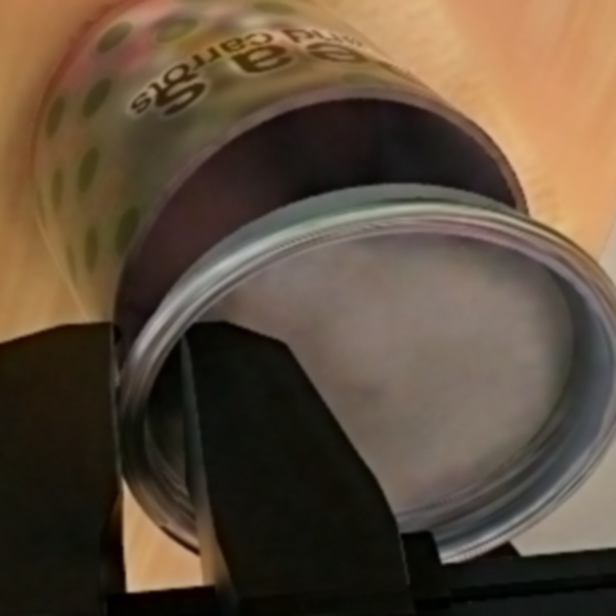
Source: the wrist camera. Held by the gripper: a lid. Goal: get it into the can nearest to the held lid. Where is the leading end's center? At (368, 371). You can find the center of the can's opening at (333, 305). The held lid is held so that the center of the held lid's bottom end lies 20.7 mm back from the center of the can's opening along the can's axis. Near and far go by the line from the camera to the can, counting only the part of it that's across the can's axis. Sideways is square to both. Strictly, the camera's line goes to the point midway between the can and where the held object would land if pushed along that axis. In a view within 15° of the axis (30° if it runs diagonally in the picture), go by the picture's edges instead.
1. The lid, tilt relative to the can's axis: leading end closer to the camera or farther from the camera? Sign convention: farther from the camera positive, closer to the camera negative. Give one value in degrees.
-3.8
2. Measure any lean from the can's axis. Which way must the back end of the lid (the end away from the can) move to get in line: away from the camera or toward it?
Toward it
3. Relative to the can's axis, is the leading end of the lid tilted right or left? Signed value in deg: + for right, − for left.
17.0
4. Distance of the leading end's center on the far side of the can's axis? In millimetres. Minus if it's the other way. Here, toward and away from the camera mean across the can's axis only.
-3
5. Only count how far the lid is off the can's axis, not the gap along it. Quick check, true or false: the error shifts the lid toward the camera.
True
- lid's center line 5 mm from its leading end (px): (375, 398)
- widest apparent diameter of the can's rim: 428 px
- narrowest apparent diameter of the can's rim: 349 px
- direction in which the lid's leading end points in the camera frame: [-0.16, -0.72, 0.68]
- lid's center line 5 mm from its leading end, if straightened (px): (383, 390)
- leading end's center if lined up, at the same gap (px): (392, 377)
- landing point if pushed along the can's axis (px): (310, 299)
